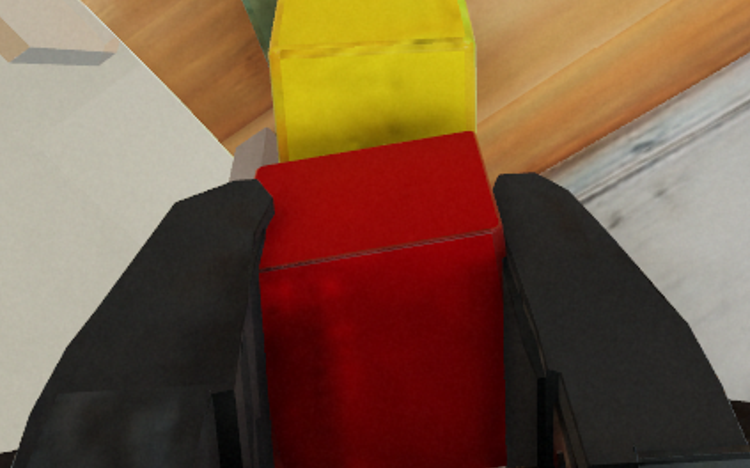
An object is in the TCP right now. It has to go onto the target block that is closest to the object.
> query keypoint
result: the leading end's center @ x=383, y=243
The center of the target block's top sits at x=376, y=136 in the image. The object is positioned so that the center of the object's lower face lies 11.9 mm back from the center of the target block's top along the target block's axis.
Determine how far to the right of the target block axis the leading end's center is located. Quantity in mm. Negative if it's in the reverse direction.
+0.5

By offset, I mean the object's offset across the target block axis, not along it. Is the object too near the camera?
No
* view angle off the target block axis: 32°

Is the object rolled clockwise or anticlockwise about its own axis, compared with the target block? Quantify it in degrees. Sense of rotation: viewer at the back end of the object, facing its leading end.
anticlockwise, 7°

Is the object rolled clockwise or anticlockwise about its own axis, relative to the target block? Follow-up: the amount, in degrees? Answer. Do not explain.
anticlockwise, 7°

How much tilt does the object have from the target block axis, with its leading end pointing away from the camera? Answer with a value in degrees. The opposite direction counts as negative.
+11

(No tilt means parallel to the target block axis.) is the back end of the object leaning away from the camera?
no

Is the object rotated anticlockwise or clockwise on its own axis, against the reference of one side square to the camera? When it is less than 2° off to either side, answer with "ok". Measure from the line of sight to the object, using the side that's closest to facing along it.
anticlockwise
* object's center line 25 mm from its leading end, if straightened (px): x=387, y=386
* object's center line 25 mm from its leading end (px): x=386, y=350
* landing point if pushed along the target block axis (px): x=381, y=191
